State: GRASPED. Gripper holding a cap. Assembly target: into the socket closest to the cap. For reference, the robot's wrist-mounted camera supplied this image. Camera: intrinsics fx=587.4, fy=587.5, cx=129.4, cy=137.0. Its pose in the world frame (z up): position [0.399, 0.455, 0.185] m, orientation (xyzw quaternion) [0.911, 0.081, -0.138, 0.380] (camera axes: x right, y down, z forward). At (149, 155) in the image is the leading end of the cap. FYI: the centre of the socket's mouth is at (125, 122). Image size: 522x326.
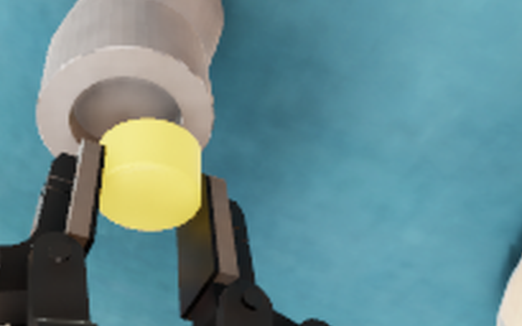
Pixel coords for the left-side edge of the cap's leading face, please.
(97, 153)
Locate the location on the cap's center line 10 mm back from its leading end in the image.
(147, 181)
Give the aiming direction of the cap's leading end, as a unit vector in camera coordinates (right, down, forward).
[0.07, -0.72, 0.69]
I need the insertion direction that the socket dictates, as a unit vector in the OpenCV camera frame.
[0.01, -0.66, 0.75]
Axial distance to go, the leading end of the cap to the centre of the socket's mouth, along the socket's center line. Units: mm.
18 mm
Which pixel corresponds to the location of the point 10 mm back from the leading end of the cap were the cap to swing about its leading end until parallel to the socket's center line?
(150, 179)
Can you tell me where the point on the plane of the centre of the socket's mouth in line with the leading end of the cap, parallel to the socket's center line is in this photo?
(148, 118)
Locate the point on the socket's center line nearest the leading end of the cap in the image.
(124, 160)
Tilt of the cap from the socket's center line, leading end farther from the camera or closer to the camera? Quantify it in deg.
5° closer
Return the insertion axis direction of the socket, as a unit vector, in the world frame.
[-0.30, -0.08, -0.95]
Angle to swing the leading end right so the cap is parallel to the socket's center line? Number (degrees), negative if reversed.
-3
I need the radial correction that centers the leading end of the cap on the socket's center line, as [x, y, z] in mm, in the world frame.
[-7.0, -2.3, 2.4]
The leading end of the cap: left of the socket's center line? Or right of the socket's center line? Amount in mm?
7 mm right
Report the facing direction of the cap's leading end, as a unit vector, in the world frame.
[-0.25, 0.02, -0.97]
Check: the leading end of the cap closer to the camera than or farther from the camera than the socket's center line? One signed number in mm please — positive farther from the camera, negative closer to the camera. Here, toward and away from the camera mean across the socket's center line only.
-2
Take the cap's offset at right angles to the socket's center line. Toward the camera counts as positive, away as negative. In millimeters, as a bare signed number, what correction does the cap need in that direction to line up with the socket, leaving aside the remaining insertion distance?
-2
